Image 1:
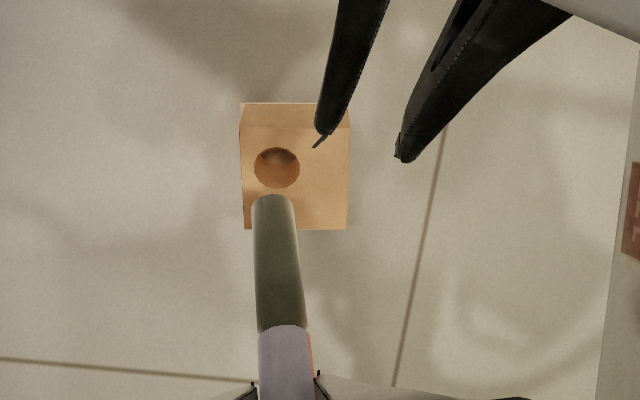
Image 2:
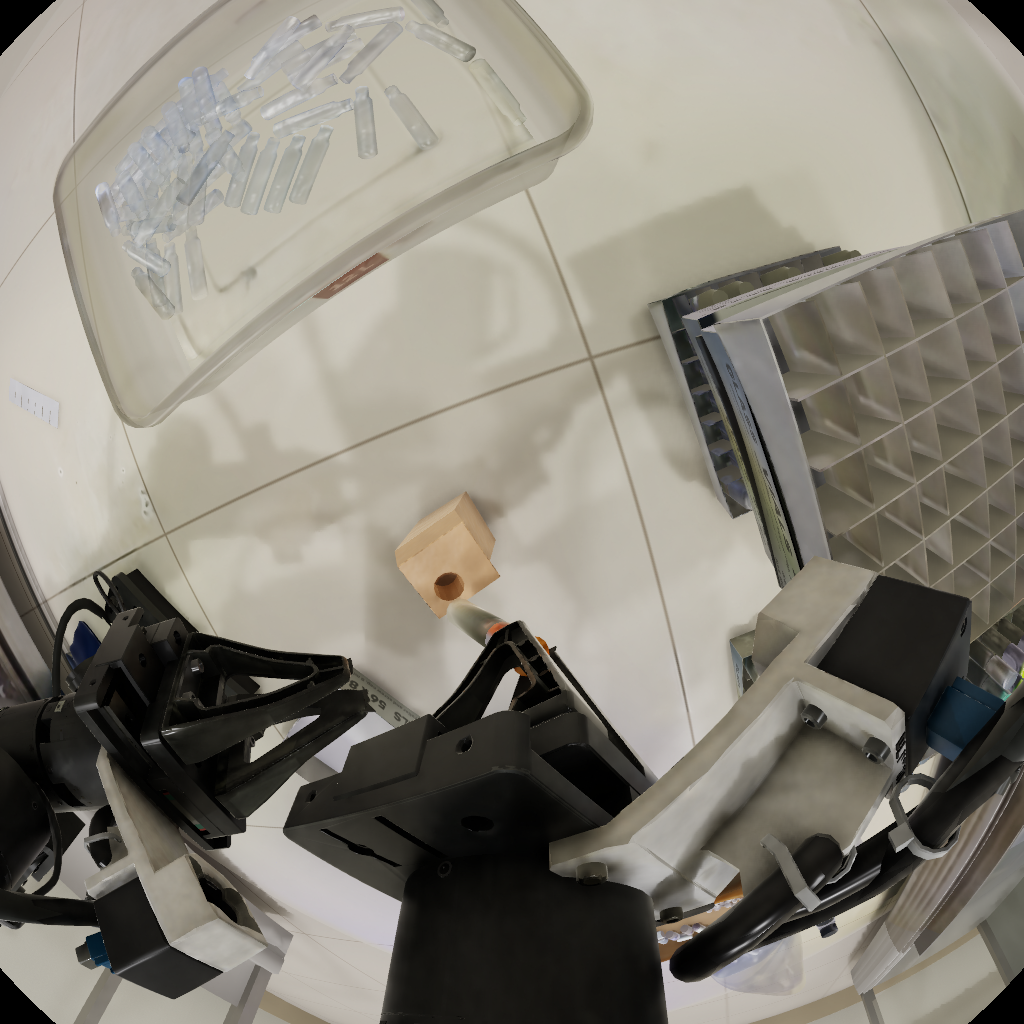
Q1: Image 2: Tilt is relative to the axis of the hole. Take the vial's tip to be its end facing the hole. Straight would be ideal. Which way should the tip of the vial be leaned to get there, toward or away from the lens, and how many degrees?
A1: Toward the lens, 9°
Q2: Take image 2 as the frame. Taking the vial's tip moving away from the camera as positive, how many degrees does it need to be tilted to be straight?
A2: -9°
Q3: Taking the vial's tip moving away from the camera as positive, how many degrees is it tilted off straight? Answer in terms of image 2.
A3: 9°
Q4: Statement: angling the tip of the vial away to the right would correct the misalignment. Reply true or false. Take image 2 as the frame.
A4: true
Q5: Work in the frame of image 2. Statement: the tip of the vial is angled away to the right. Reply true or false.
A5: false
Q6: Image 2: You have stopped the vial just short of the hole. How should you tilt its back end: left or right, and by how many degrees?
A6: Left, 13°
